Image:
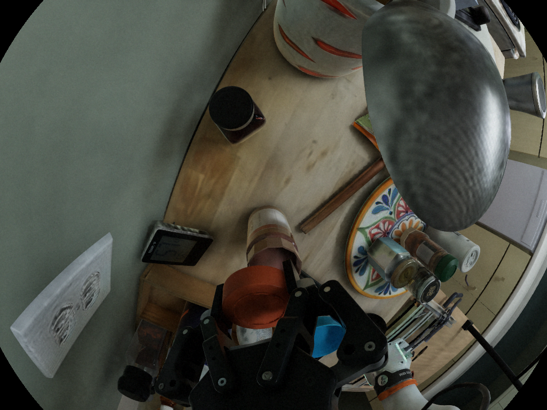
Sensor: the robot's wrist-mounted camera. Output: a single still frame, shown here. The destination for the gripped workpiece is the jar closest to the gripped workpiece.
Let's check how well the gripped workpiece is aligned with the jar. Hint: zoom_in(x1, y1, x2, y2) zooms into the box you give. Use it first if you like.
zoom_in(160, 200, 320, 360)
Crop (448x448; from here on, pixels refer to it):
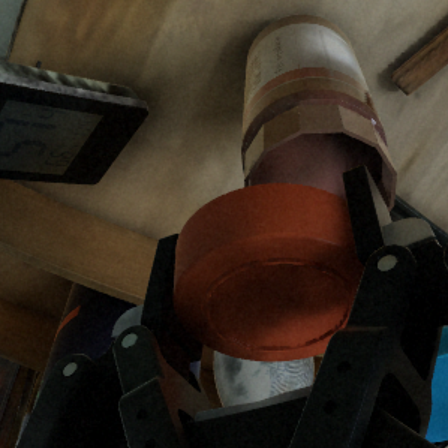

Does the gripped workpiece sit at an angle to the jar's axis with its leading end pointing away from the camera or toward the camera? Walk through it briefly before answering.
If it were straight, the gripped workpiece would be seen about 42° from end-on
It's seen about 46° from end-on
Its back end leans 46 - 42 = 4° away from the camera, so its leading end points toward the camera
Answer: Toward

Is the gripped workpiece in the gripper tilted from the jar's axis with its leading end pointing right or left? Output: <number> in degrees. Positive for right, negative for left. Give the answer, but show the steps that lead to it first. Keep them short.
Leading end at (275, 256)
20 mm back along its center line: (279, 308)
If it were straight, that would be at (277, 305)
The difference has a component of 0.8 px right
At about 3.75 px/mm, that's 0.8 / 3.75 = 0.2 mm
Its back end leans asin(0.2 / 20) = 1° that way, so its leading end points left
Answer: -1

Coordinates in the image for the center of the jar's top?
(321, 194)

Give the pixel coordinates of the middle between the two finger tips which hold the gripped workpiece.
(273, 218)

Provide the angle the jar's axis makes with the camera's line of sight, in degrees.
36 degrees

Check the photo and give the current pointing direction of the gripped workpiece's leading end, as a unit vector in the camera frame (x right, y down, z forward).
[-0.11, -0.39, 0.92]

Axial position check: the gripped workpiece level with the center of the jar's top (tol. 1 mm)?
No

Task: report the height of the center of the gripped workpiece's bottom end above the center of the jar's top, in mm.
27.3 mm

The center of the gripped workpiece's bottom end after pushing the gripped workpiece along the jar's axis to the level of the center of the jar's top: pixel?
(272, 202)
